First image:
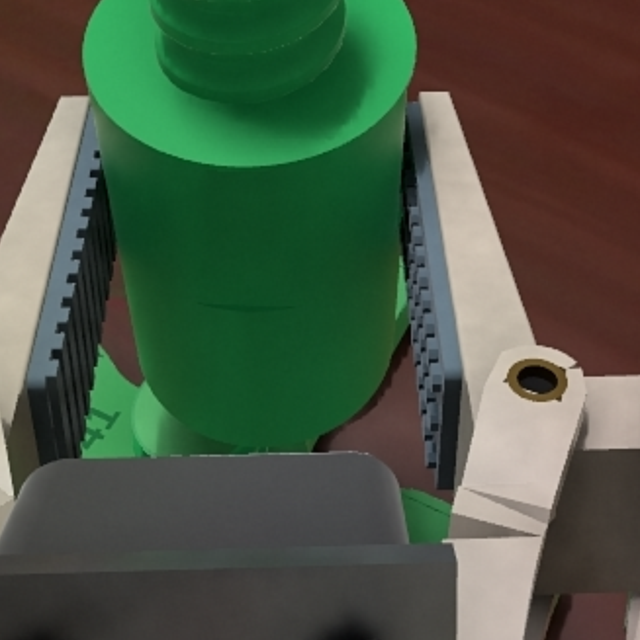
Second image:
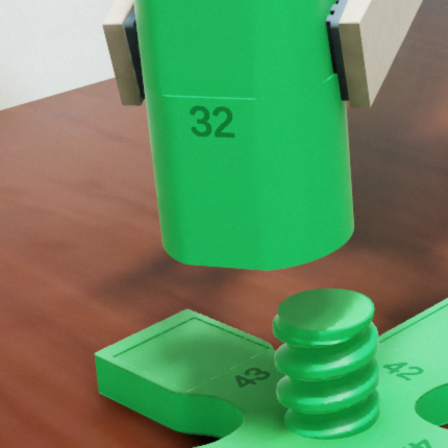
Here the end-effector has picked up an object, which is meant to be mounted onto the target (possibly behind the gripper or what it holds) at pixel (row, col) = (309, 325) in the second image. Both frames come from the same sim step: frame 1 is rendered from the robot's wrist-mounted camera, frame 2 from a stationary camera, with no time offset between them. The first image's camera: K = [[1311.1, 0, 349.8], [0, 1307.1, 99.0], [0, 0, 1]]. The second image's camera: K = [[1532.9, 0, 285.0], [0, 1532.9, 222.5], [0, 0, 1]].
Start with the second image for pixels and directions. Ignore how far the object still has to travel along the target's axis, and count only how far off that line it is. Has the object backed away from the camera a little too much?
Yes

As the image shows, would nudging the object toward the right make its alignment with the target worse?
No

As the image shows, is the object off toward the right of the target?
No
